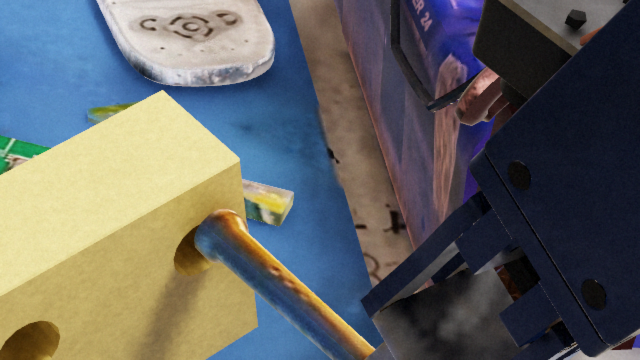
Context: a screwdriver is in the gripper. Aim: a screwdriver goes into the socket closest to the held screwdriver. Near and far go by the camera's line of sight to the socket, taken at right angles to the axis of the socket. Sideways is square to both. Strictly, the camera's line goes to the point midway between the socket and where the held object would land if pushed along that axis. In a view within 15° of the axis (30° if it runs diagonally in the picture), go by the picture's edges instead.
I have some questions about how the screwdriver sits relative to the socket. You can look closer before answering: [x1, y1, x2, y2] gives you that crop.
[100, 110, 340, 350]
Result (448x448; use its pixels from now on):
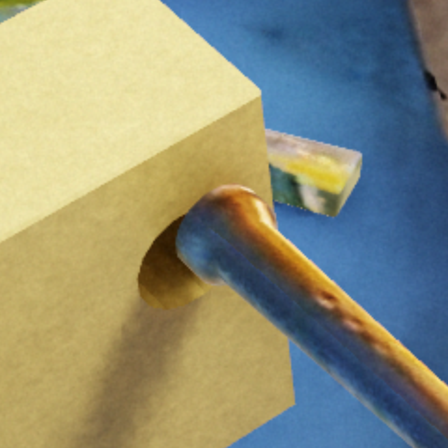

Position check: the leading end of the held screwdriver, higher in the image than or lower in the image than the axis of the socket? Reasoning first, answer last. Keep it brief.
Leading end at (211, 221), socket at (189, 257)
Gap along the axis ≈ 0.7 mm
Pushed straight in, it lands at (208, 218)
Its miss has a component of 41.2 px up in the image
Scale that way ≈ 6.66 px/mm
Offset = 41.2 / 6.66 = 6.2 mm
=> Higher

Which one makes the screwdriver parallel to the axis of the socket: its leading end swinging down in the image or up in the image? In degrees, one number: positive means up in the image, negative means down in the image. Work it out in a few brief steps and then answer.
Leading end at (211, 221)
50 mm back along its center line: (421, 409)
If it were straight, that would be at (419, 418)
The difference has a component of 7.9 px up in the image
At about 7.19 px/mm, that's 7.9 / 7.19 = 1.1 mm
Its tail end leans asin(1.1 / 50) = 1° that way, so its leading end points down in the image
=> 1

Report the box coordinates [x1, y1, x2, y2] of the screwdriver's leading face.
[170, 179, 251, 262]

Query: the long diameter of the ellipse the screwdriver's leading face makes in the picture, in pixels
100 px

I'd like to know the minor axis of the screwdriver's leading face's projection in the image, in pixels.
61 px

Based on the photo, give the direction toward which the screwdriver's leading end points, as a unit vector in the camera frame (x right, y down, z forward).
[-0.63, -0.50, 0.59]
